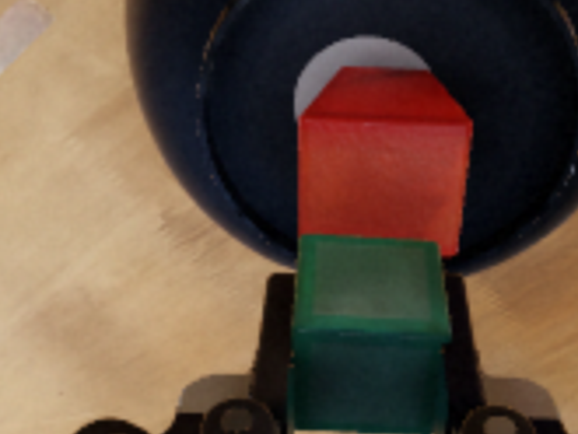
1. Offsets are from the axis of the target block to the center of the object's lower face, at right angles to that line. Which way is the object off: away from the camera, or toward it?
away

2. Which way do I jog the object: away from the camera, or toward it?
toward

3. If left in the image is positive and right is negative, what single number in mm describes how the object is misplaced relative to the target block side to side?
+3.7 mm

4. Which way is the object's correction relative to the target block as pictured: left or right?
Right

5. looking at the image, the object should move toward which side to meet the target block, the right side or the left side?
the right side
